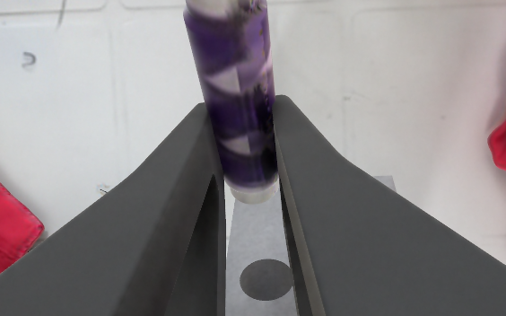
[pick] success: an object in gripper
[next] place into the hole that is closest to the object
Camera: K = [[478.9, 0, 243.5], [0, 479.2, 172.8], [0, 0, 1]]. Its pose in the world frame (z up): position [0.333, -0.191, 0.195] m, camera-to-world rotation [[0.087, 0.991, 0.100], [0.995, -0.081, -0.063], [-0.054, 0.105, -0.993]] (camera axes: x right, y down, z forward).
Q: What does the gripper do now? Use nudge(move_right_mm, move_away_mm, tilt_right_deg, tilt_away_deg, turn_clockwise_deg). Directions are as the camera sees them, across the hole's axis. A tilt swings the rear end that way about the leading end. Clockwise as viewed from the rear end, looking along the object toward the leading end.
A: nudge(0.4, -2.1, 2, 16, 0)
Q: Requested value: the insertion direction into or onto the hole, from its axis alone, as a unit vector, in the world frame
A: [0.86, 0.00, -0.50]
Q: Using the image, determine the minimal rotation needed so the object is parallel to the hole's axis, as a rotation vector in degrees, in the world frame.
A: [-1, -16, -1]
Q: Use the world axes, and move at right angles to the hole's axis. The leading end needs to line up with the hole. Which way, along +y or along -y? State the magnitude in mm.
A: +y, 0.5 mm
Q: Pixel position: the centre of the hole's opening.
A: [266, 278]
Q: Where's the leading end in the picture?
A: [254, 184]
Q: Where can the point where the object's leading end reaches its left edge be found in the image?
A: [229, 187]
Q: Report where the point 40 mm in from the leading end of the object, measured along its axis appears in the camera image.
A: [229, 36]
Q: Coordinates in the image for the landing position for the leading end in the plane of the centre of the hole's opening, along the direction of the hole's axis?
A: [264, 272]
